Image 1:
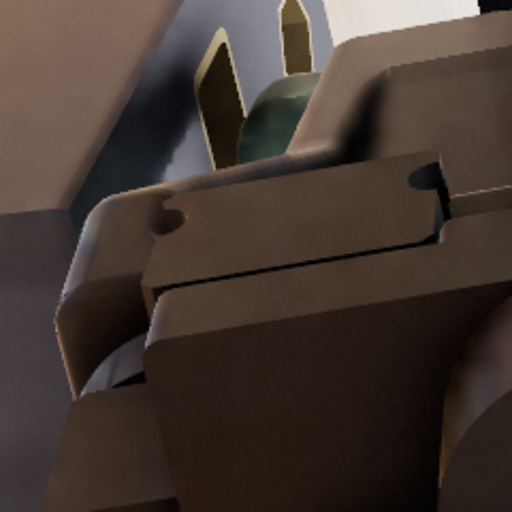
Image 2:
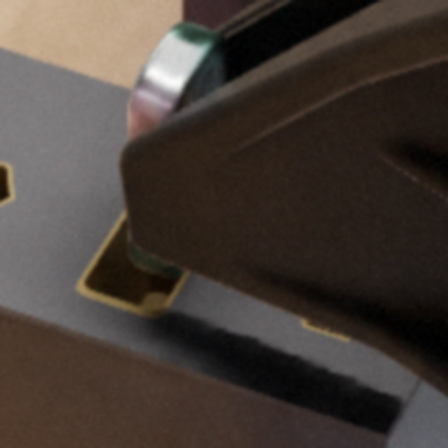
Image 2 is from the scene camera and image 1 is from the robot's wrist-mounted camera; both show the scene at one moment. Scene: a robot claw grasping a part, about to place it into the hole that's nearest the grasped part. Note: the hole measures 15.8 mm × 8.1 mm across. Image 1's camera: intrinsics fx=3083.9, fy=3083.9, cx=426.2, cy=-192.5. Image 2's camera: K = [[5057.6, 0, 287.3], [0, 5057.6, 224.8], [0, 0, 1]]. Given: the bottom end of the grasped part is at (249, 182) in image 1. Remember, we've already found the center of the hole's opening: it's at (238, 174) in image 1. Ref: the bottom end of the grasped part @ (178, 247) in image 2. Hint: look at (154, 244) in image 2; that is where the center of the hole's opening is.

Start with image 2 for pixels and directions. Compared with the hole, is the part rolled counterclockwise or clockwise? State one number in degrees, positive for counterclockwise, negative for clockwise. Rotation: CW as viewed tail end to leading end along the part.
-2
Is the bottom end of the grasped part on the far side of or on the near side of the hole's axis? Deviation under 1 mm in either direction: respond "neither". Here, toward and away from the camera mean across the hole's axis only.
near side
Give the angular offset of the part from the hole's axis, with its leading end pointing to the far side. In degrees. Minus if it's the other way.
0
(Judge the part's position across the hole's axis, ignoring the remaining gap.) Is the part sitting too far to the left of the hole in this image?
No
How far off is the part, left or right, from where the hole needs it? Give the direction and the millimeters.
2.2 mm right
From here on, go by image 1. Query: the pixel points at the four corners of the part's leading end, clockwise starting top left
(239, 91), (275, 240), (260, 274), (222, 121)
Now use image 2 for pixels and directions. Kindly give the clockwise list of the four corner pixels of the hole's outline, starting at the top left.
(150, 178), (227, 203), (159, 313), (80, 287)
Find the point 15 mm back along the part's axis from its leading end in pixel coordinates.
(178, 134)
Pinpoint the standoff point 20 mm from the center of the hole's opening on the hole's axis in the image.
(155, 92)
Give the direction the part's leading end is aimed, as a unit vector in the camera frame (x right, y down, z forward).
[-0.01, 0.69, 0.72]
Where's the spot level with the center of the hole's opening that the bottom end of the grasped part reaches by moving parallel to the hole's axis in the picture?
(178, 258)
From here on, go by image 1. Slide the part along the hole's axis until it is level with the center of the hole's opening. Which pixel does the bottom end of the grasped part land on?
(226, 185)
